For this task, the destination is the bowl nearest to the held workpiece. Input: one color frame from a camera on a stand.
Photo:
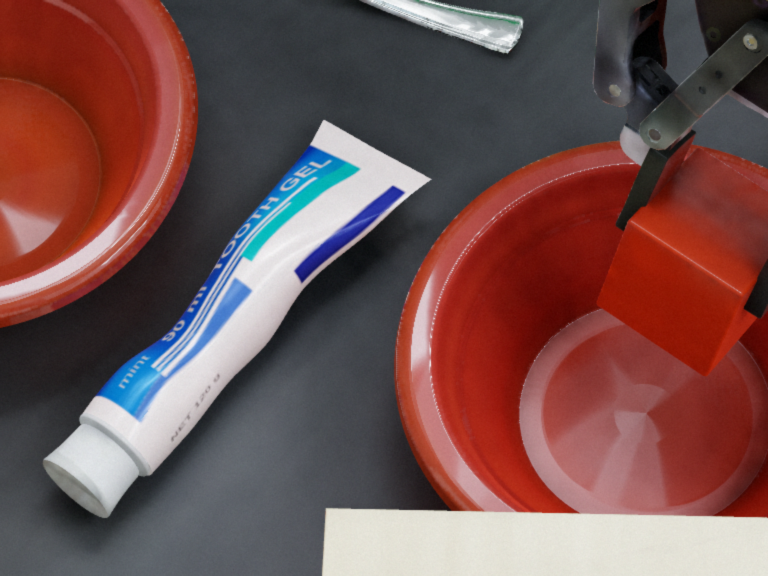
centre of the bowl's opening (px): (650, 354)
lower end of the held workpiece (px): (684, 303)
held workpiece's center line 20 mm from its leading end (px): (699, 267)
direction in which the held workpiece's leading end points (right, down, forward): [-0.18, 0.62, 0.77]
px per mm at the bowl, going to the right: 2.9
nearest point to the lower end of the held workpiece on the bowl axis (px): (651, 343)
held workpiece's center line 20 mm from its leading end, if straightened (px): (687, 276)
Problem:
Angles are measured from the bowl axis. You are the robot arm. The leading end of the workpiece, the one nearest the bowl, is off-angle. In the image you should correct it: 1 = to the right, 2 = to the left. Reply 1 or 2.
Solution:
1
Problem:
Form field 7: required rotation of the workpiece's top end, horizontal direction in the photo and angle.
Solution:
Left, 11°
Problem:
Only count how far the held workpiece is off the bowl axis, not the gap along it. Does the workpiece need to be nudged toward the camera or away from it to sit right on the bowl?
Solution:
Toward it
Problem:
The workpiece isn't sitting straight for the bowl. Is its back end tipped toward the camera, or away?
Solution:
Away
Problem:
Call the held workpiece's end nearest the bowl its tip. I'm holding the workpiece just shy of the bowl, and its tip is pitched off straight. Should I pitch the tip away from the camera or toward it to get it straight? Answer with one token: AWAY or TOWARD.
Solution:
AWAY
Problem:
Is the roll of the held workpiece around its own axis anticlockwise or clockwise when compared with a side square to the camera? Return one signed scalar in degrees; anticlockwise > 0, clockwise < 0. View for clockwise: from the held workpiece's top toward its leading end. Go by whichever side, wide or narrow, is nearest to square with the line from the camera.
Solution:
-14
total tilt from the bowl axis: 17°
